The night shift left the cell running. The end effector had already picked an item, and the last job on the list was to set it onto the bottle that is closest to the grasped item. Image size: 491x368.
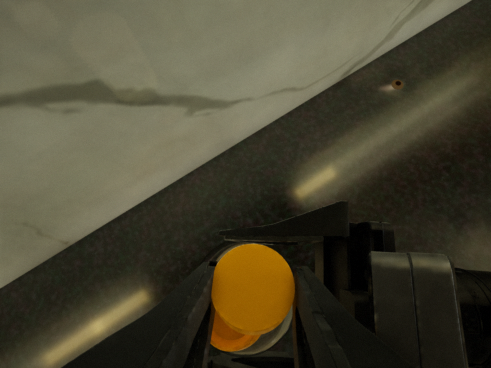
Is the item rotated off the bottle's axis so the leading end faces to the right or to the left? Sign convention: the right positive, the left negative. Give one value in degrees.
-2
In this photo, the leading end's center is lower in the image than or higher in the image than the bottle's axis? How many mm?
higher, 12 mm
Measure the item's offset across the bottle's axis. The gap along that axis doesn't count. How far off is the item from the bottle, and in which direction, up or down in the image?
12 mm up
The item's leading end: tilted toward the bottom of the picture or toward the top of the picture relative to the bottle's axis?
down
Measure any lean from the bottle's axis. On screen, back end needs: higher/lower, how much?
Lower, 16°
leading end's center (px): (252, 290)
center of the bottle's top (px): (229, 318)
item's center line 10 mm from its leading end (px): (252, 285)
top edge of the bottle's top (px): (230, 286)
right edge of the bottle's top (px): (259, 318)
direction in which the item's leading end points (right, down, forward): [0.03, 0.54, 0.84]
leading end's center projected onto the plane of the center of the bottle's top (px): (253, 287)
